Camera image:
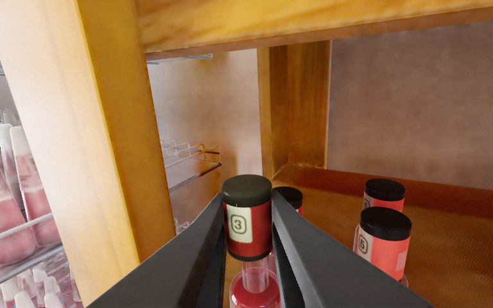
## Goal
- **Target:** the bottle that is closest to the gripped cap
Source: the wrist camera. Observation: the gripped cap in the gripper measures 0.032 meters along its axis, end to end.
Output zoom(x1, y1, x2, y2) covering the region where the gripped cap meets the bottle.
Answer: zoom(170, 148, 330, 308)
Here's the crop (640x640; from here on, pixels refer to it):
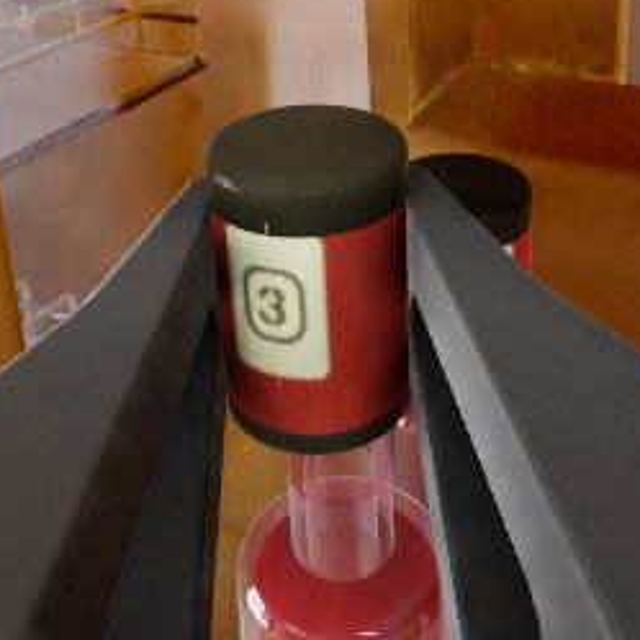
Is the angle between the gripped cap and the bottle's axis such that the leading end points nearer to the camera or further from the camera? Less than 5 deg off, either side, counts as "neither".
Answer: neither
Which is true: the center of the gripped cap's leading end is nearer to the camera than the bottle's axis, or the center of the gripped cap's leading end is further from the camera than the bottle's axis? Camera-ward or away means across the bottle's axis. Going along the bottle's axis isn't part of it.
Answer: Nearer
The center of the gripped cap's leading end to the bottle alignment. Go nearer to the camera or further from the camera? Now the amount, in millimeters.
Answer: Further, 2.6 mm
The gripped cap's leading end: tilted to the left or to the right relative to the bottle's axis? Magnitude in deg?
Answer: 0 deg
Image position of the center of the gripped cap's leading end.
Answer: (319, 387)
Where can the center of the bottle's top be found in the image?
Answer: (338, 466)
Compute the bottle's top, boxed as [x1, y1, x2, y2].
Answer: [286, 429, 391, 506]
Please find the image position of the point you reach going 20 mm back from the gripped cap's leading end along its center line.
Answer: (310, 237)
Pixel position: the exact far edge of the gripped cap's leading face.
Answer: (317, 331)
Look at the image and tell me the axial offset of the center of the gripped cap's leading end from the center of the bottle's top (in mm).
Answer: 13.8 mm
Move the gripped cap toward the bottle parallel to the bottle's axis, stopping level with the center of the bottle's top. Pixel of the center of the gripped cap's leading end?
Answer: (325, 482)
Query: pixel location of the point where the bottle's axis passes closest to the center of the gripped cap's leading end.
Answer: (333, 372)
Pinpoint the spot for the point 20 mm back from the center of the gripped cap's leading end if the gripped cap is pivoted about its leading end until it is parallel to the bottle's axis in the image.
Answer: (310, 237)
